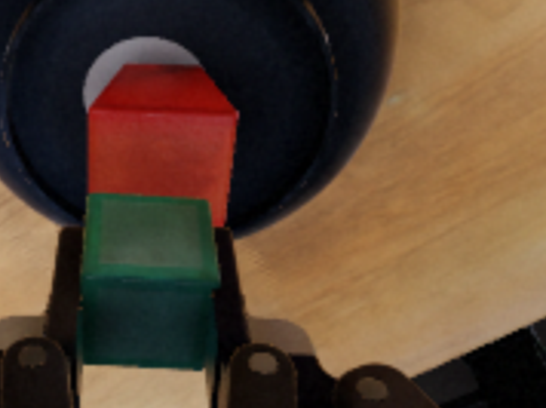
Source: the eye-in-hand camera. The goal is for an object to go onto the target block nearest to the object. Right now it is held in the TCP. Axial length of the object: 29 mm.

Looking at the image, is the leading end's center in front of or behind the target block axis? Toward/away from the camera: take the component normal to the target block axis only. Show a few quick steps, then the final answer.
Leading end at [144, 239], target block at [159, 172]
Gap along the axis ≈ 34.1 mm
Pushed straight on, it lands at [145, 163]
Its miss has a component of 8.1 px toward the viewer
Scale that way ≈ 3.04 px/mm
Offset = 8.1 / 3.04 = 2.7 mm
So: In front
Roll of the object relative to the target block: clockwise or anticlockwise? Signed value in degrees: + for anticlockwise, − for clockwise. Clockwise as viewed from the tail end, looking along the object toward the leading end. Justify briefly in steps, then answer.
Across its leading end, its midline runs from [85, 235] to [203, 242]
Matched to the target block, that would run from [85, 237] to [203, 240]
So it's rolled about 2° clockwise
So: -2
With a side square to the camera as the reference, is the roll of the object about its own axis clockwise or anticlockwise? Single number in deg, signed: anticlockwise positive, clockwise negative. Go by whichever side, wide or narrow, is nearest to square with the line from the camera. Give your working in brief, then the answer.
Across its leading end, its midline runs from [85, 235] to [203, 242]
Square to the camera, that would run from [85, 240] to [203, 238]
So it's rolled about 5° clockwise
So: -5
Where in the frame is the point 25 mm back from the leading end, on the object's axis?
[145, 311]
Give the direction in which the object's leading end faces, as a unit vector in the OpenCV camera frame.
[0.02, -0.59, 0.81]
